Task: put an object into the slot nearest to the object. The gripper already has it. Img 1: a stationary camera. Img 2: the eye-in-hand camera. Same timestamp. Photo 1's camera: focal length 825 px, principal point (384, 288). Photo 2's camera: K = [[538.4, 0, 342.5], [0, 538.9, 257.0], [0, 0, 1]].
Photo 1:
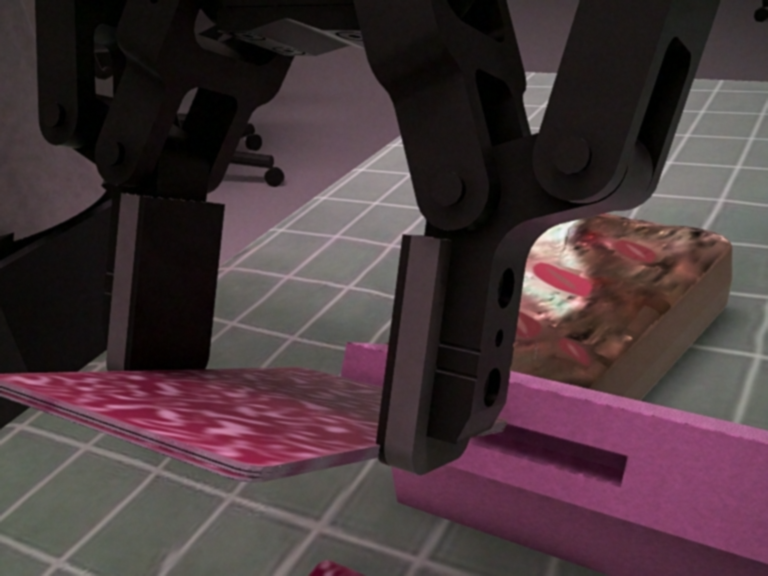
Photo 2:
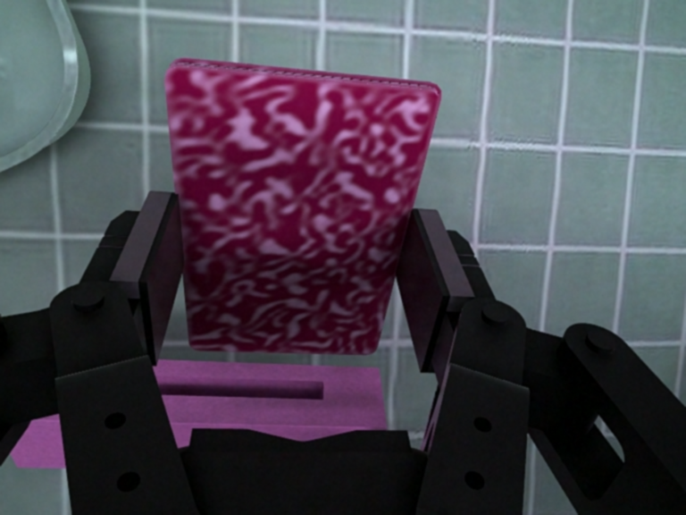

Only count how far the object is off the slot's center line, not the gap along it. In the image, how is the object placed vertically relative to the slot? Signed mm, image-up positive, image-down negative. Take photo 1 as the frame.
+13.1 mm
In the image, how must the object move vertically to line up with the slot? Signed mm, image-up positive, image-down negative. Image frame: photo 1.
-13.1 mm
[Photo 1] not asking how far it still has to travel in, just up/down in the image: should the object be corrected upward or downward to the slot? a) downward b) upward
a
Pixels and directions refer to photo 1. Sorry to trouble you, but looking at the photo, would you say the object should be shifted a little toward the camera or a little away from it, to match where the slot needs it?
toward
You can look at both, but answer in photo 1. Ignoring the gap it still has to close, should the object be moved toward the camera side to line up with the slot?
Yes
